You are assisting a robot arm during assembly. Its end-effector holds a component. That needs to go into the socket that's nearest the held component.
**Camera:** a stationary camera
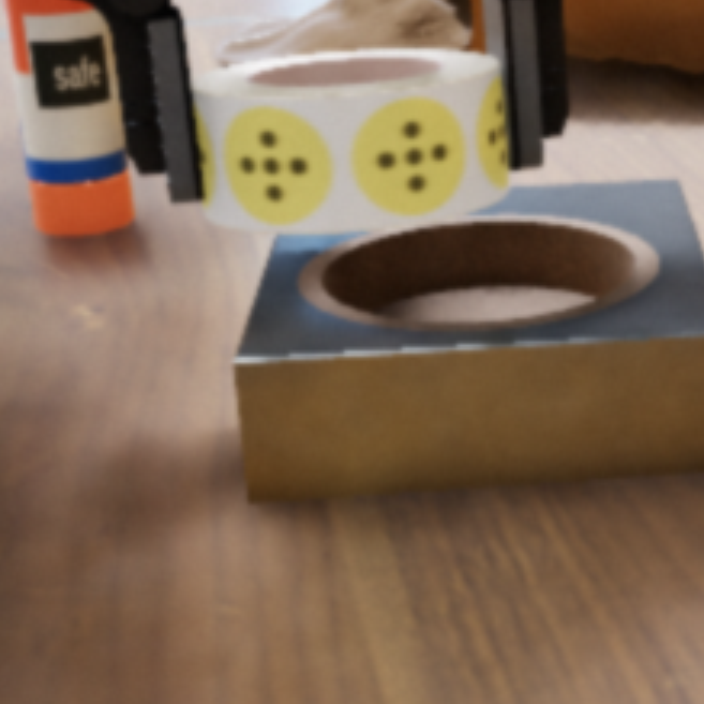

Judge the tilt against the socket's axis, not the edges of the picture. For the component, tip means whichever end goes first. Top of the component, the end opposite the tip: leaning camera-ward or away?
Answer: Away
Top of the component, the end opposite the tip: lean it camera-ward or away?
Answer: Camera-ward
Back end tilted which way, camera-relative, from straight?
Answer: Away from the camera.
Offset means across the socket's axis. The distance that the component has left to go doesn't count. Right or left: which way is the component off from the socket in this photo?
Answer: It's off to the left.
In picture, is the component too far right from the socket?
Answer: No
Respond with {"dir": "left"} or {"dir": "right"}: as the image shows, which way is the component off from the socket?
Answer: {"dir": "left"}
